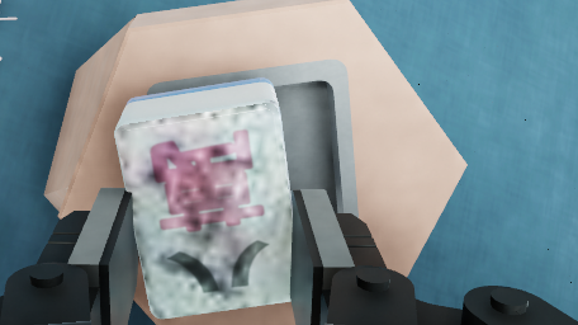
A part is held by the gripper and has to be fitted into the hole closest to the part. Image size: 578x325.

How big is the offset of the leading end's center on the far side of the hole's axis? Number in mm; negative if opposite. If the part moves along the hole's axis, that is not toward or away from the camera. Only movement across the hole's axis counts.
-5
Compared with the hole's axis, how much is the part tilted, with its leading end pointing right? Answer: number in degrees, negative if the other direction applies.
0
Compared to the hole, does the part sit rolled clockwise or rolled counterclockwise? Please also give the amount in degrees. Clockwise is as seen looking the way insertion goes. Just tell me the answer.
1° counterclockwise
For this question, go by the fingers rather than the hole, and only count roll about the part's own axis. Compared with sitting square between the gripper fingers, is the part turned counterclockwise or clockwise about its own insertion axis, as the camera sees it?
Counterclockwise
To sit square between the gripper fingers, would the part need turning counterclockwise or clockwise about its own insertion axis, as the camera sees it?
Clockwise
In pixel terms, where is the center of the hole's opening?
(260, 191)
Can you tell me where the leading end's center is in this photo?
(213, 179)
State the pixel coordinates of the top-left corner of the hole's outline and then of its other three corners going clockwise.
(162, 101), (332, 78), (350, 276), (194, 294)
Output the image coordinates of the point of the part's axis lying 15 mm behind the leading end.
(212, 204)
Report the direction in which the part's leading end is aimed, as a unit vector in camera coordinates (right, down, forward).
[0.01, -0.29, 0.96]
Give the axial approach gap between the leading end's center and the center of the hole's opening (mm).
5
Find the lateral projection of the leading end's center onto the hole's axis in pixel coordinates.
(261, 199)
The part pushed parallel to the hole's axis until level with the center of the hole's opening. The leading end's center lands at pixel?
(213, 172)
